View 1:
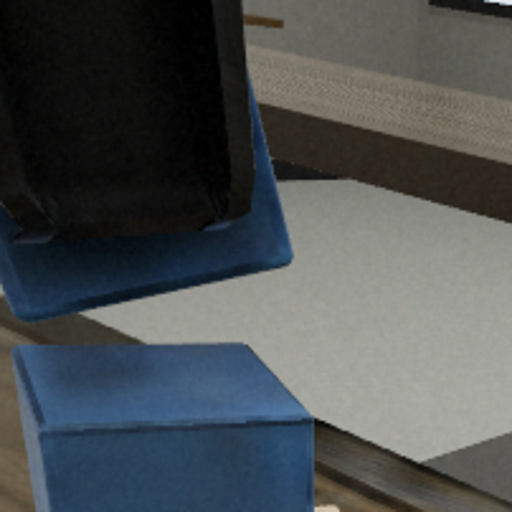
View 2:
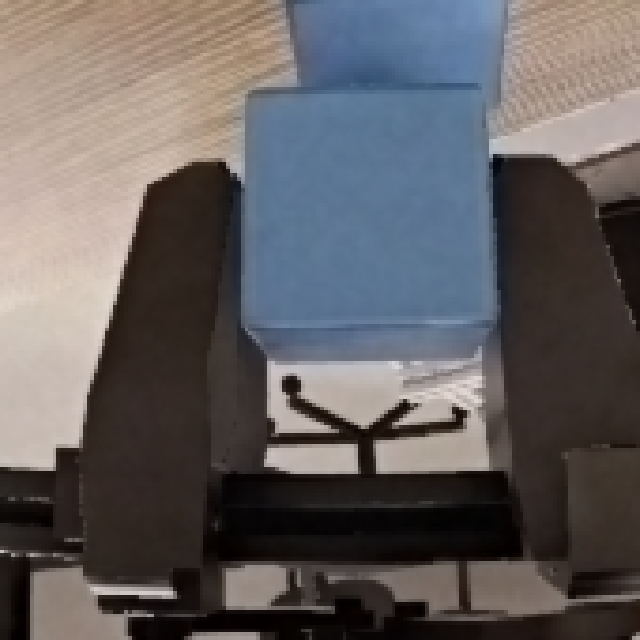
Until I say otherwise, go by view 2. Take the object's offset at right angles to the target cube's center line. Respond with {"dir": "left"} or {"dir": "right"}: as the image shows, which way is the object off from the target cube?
{"dir": "left"}
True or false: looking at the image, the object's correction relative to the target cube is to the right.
True
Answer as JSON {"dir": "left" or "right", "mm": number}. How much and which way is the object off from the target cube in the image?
{"dir": "left", "mm": 5.7}
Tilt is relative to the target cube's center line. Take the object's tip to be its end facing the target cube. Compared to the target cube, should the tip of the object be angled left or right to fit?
Left.
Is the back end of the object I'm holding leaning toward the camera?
No.
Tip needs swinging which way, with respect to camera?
Away from the camera.
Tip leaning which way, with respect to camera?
Toward the camera.
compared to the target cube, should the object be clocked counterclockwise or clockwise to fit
counterclockwise
